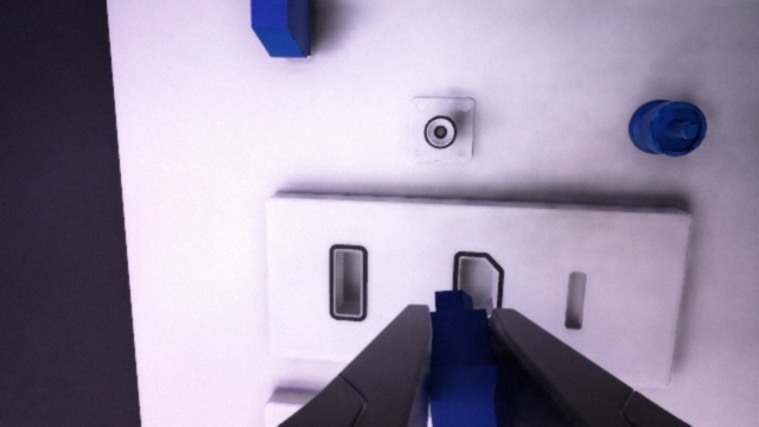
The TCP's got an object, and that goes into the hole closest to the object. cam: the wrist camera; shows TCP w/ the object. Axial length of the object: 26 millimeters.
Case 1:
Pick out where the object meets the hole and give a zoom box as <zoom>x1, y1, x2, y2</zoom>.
<zoom>320, 137, 610, 427</zoom>
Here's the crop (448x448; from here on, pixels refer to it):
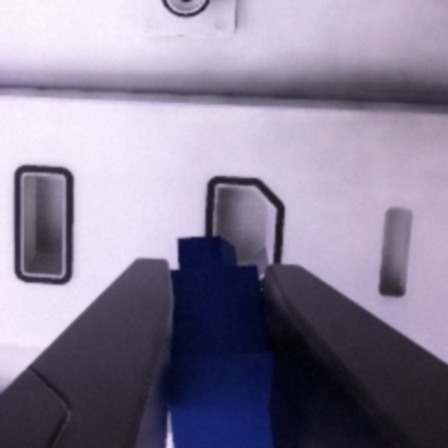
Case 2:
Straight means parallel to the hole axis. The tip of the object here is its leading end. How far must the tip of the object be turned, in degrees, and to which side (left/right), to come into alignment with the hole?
3 degrees, right
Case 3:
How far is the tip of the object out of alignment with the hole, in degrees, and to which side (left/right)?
3 degrees, left
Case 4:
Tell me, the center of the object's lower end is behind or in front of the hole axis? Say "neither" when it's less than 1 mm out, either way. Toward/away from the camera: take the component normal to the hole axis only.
in front
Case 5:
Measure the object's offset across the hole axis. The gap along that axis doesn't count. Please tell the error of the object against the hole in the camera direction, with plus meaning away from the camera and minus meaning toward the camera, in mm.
-4.6 mm
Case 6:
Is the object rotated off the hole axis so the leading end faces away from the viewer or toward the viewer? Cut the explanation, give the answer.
toward
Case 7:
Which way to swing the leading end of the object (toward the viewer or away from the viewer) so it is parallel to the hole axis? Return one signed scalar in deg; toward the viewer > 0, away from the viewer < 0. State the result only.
-15
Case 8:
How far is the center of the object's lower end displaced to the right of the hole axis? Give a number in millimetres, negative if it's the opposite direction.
-6.0
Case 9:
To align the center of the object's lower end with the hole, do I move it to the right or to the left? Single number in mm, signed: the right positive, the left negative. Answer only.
6.0
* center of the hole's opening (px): (243, 237)
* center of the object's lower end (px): (208, 283)
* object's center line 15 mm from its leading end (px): (216, 356)
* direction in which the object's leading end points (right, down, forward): [0.06, -0.44, 0.89]
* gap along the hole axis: 32.2 mm
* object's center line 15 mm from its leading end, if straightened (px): (208, 330)
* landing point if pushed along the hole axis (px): (208, 214)
